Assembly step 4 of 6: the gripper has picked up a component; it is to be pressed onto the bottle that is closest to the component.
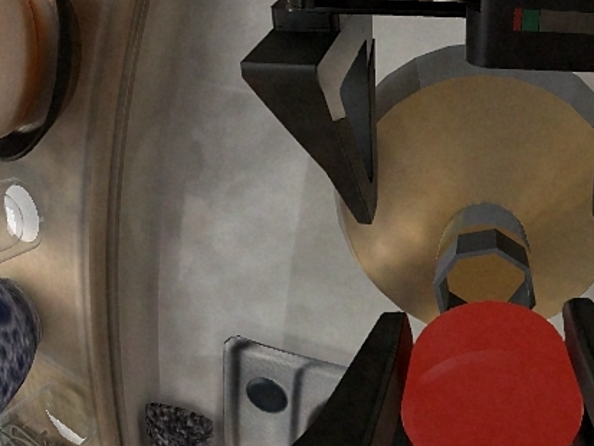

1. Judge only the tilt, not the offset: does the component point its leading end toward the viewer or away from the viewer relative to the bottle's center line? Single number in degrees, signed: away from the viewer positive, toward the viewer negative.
0
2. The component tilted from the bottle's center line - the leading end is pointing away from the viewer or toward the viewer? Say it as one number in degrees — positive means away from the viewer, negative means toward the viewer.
0
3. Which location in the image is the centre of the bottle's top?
(485, 295)
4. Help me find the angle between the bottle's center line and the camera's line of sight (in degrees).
25°
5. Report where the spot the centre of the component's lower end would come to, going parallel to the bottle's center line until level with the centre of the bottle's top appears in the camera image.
(486, 303)
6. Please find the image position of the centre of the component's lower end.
(489, 364)
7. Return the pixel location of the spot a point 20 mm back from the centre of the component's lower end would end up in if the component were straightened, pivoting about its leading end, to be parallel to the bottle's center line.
(492, 422)
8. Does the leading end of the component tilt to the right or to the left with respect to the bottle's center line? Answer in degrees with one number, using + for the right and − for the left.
-1
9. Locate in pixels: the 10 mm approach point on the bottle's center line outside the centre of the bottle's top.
(485, 312)
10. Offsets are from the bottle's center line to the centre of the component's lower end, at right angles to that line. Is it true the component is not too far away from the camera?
No
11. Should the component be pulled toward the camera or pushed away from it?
pulled
